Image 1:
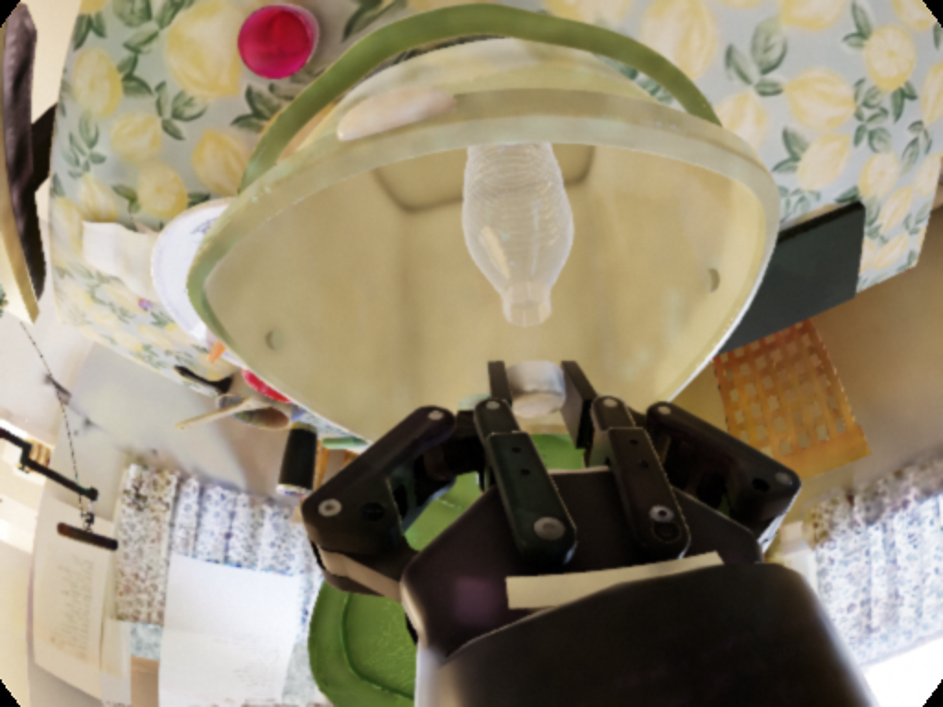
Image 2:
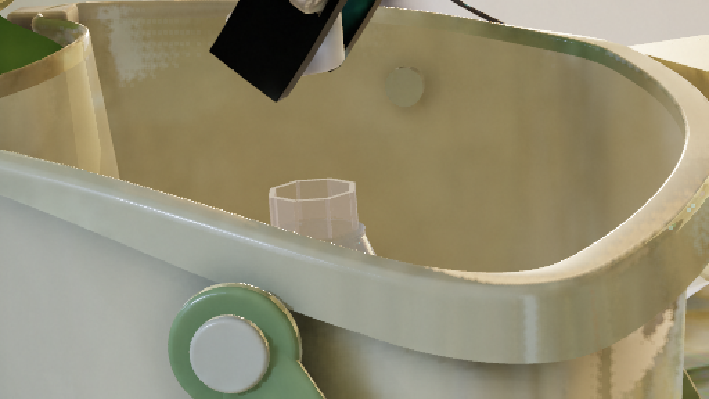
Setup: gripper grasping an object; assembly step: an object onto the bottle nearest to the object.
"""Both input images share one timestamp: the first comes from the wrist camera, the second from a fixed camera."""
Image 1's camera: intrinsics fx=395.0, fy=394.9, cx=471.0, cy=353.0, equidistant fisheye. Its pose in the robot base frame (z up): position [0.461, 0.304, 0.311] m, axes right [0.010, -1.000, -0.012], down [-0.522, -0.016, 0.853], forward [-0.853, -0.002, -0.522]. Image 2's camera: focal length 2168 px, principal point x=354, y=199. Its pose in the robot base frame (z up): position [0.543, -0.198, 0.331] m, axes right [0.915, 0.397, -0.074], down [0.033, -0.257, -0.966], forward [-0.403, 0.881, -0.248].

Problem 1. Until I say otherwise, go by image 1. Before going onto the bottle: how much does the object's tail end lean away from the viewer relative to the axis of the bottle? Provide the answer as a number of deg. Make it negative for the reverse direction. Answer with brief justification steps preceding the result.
If it were straight, the object would be seen about 62° from end-on
It's seen about 61° from end-on
Its tail end leans 62 - 61 = 1° toward the viewer, so its leading end points away from the viewer
Answer: -1

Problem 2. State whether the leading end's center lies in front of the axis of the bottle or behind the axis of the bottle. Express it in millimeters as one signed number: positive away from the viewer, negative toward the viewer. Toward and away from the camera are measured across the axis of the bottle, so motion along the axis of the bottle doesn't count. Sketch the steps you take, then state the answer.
Image 1: leading end at x=531, y=376, bottle at x=527, y=312
Image 2: leading end at x=287, y=66, bottle at x=312, y=189
Let g be the gap along the axis, d the offset away from image 1's camera, and s the offset to the right in image 1
s ≈ -0.3 mm
In image 1 it looks 27.4 mm out along the axis: 0.8 g + 0.6 d = 27.4
In image 2 it looks -3.5 mm across the axis (right is positive): -0.96 d - 0.27 s = -3.5
Solving: g = 31.5 mm, d = 3.7 mm
Answer: 3.7

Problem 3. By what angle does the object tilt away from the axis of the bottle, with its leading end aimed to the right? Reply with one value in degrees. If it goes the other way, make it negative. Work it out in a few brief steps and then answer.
Leading end at x=531, y=376
10 mm back along its center line: x=533, y=396
If it were straight, that would be at x=533, y=396
The difference has a component of 0.5 px to the right
At about 2.36 px/mm, that's 0.5 / 2.36 = 0.2 mm
Its tail end leans asin(0.2 / 10) = 1° that way, so its leading end points to the left
Answer: -1

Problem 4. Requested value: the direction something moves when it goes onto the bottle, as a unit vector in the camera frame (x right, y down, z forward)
[0.01, -0.85, 0.52]

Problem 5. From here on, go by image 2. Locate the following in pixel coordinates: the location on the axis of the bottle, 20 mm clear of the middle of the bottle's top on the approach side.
x=305, y=111

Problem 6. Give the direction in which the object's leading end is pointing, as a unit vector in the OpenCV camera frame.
[0.06, 0.96, 0.27]

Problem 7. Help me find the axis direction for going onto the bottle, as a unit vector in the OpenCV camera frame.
[0.07, 0.97, 0.25]

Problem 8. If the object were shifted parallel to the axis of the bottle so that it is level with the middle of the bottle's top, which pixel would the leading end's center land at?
x=298, y=189

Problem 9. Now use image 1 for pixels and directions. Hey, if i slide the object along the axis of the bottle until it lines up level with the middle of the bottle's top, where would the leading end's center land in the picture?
x=527, y=317

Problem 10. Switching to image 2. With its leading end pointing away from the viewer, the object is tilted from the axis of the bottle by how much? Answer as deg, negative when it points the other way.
1
